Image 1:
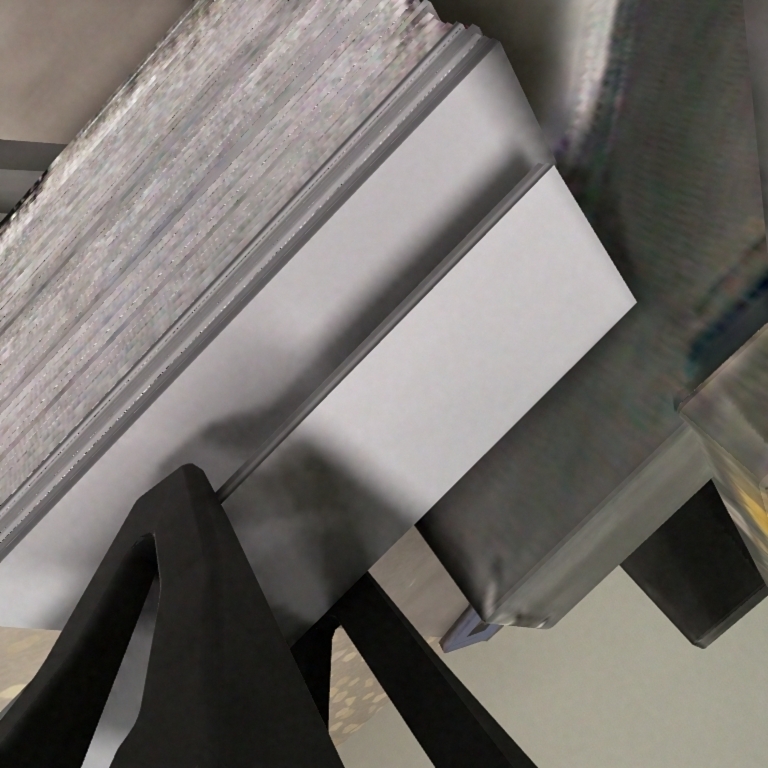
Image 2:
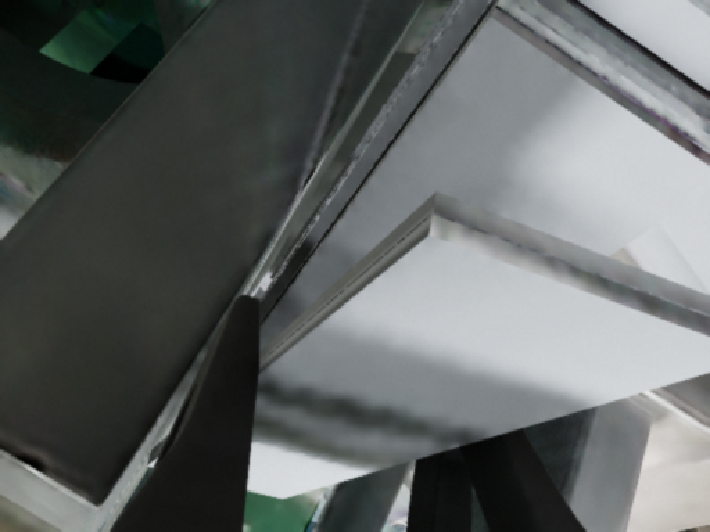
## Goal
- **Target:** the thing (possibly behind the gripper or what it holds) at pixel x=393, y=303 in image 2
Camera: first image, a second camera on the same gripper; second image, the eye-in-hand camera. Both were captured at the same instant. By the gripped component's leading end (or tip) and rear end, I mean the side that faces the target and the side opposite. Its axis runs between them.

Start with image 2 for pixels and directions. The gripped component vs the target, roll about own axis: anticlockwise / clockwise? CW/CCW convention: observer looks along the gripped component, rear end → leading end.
Clockwise
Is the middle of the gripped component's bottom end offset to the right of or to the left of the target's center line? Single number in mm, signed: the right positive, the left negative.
-2.5
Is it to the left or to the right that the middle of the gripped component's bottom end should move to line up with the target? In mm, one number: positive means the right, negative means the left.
2.5
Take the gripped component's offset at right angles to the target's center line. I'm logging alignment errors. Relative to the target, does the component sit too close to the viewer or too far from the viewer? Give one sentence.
It sits too close to the viewer.
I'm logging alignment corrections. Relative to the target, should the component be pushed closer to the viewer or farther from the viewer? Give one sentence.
It should be pushed farther from the viewer.
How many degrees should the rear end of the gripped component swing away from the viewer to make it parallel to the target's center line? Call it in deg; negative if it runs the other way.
-7.4
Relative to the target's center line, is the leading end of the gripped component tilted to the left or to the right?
Left
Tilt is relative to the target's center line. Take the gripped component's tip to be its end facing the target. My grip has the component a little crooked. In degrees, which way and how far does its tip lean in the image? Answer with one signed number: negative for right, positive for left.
16.0°
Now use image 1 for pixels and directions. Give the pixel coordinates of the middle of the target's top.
[232, 417]
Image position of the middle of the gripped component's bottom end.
[292, 528]
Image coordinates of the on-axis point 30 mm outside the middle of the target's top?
[296, 525]
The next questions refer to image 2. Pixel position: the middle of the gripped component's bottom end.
[322, 412]
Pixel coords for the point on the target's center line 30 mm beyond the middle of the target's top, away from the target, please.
[327, 433]
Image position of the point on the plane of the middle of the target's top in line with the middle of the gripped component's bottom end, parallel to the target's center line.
[385, 291]
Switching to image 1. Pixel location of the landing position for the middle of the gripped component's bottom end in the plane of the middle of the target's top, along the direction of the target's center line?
[235, 428]
